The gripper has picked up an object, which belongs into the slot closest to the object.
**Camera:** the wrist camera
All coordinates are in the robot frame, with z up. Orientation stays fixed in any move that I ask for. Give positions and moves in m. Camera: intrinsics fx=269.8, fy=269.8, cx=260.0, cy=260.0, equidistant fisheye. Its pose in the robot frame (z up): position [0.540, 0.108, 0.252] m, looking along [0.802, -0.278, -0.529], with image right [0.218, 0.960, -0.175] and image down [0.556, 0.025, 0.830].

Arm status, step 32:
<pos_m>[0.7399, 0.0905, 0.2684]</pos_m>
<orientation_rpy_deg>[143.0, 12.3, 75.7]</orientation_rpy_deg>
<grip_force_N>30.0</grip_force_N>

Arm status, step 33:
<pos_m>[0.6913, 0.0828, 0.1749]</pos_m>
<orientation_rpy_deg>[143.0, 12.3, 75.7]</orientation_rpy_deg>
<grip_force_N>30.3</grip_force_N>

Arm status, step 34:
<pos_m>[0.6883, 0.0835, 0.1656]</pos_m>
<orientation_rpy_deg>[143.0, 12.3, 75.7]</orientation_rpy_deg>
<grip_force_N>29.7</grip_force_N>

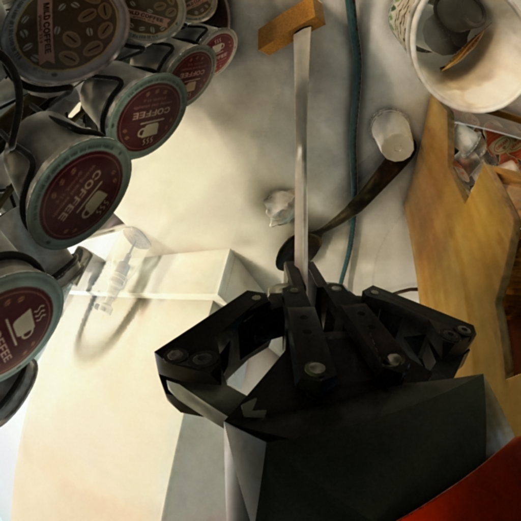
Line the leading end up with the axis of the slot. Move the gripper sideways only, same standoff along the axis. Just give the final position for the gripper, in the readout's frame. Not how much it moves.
[0.6896, 0.0834, 0.1646]
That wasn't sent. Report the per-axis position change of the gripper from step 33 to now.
[-0.0030, 0.0007, -0.0093]
